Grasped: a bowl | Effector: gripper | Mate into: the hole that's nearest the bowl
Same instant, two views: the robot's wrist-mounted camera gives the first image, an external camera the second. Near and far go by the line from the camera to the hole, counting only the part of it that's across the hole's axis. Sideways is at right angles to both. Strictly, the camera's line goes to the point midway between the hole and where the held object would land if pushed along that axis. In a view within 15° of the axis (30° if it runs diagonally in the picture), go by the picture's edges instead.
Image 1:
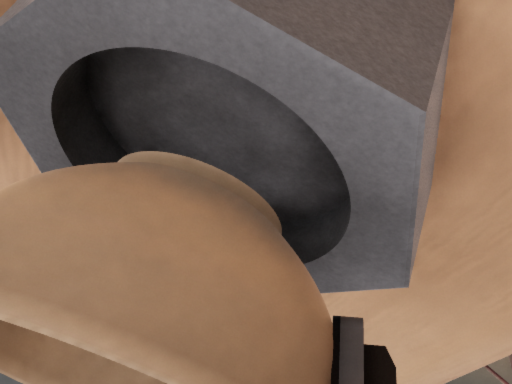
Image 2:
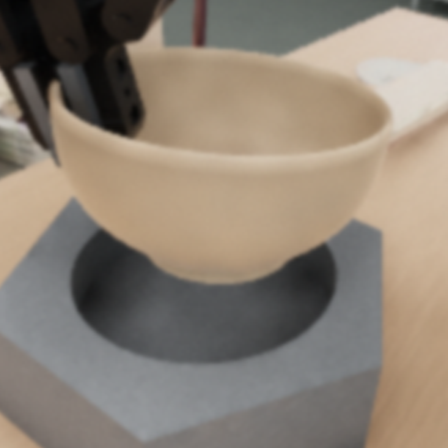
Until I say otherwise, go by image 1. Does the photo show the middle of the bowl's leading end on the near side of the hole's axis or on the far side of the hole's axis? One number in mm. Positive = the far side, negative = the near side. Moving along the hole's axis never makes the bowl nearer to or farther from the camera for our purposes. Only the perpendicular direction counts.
+9
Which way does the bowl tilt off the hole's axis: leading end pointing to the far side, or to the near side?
Near side
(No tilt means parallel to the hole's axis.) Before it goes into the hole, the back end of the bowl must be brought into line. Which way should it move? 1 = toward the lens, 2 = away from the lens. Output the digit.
1
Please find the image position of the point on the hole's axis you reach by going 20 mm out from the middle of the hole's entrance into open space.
(163, 238)
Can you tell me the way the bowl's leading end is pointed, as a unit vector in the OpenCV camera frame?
[0.32, -0.82, 0.48]
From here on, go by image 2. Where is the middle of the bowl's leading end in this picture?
(220, 241)
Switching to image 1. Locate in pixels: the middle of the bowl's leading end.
(196, 206)
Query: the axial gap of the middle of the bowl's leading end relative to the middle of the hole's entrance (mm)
3
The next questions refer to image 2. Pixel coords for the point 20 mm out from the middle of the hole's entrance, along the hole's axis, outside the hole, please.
(212, 214)
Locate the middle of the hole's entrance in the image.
(210, 265)
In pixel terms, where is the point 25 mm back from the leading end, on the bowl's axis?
(225, 174)
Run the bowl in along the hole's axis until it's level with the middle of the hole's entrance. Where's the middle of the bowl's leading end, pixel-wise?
(219, 247)
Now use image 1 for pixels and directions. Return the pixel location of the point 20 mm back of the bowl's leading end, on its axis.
(167, 272)
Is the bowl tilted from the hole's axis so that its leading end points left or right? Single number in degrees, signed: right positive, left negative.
-3
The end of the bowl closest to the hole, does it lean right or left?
It leans left.
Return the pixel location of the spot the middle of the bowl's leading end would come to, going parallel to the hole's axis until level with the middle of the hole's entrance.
(200, 199)
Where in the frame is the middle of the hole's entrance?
(195, 177)
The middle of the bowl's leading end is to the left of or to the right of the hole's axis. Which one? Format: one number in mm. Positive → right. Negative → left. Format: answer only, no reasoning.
+4
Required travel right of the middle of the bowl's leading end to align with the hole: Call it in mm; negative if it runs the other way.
-4
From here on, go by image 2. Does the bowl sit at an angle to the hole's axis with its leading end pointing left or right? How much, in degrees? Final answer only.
1° left
